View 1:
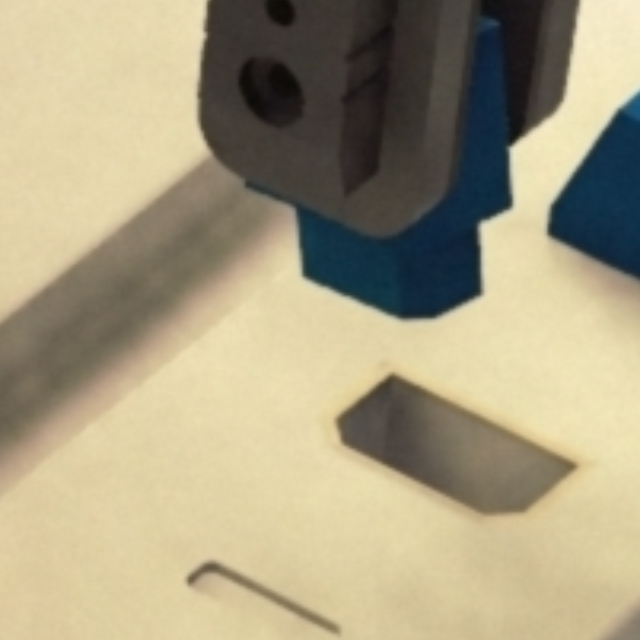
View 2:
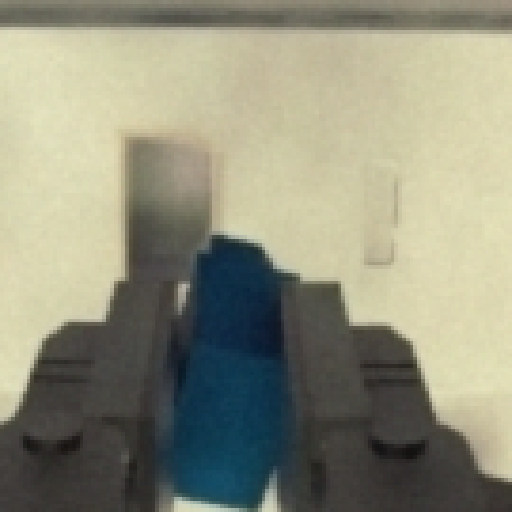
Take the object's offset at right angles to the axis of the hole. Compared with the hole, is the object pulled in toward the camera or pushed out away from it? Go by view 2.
Pushed out
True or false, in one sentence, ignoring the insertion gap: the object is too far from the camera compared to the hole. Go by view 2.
True, it is too far from the camera.
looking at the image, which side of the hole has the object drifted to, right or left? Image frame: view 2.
right
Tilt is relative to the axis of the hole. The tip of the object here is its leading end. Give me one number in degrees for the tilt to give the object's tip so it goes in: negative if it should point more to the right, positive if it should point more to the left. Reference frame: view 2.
+5.3°
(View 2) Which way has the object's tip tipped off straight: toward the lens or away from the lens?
Toward the lens, by 13.0°.
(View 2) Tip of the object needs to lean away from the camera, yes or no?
Yes
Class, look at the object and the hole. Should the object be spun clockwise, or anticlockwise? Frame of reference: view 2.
anticlockwise
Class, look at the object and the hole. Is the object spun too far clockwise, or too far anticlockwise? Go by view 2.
clockwise
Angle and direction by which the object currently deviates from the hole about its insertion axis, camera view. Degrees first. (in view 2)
12.9° clockwise
